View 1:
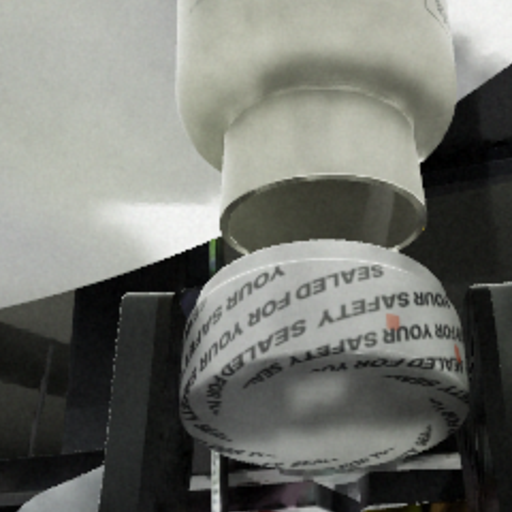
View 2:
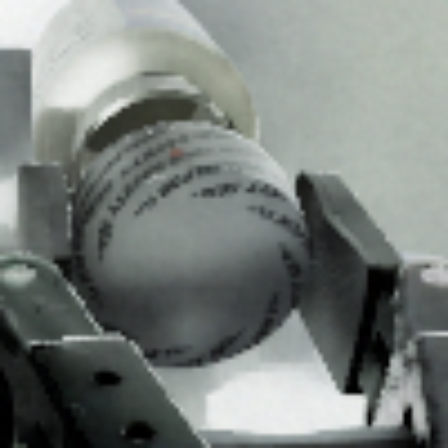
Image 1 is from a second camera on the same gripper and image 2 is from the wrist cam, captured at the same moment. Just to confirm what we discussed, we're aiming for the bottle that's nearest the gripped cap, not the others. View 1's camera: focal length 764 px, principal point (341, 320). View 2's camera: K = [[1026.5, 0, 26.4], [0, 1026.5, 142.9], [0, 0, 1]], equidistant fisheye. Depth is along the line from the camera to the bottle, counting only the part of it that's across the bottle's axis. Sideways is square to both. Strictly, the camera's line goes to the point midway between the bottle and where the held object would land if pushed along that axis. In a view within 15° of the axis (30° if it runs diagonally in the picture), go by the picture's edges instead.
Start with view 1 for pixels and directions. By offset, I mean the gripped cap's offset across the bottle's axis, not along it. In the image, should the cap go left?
No
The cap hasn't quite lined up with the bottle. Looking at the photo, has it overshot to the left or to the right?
It has overshot to the left.
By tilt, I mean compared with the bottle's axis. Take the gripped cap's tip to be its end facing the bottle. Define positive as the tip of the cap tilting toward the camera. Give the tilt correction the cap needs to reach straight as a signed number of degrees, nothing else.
11
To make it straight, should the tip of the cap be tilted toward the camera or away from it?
The tip should be tilted 11° toward the camera.
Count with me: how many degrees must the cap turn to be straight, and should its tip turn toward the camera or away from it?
11 degrees, toward the camera.
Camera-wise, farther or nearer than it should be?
Nearer
